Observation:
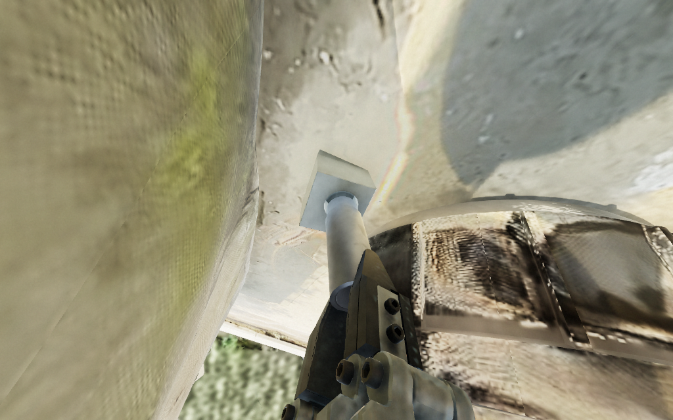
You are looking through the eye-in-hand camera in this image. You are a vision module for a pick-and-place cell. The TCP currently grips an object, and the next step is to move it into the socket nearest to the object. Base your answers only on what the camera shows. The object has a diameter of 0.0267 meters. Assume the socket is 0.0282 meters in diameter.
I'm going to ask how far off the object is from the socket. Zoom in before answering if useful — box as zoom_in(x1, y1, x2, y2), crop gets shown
zoom_in(250, 150, 410, 310)
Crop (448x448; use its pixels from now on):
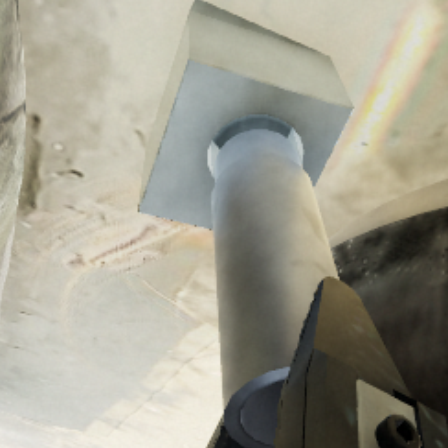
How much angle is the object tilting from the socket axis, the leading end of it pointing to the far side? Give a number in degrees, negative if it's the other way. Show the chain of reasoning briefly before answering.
Leading end at (257, 165)
50 mm back along its center line: (279, 296)
If it were straight, that would be at (277, 292)
The difference has a component of 4.1 px to the far side
At about 3.35 px/mm, that's 4.1 / 3.35 = 1.2 mm
Its back end leans asin(1.2 / 50) = 1° that way, so its leading end points to the near side
=> -1
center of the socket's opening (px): (255, 157)
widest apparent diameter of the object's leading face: 84 px
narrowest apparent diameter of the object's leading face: 69 px
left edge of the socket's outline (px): (208, 164)
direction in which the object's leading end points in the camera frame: [-0.07, -0.56, 0.82]
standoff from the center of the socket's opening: 7.8 mm
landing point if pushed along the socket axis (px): (254, 151)
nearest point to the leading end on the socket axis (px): (258, 171)
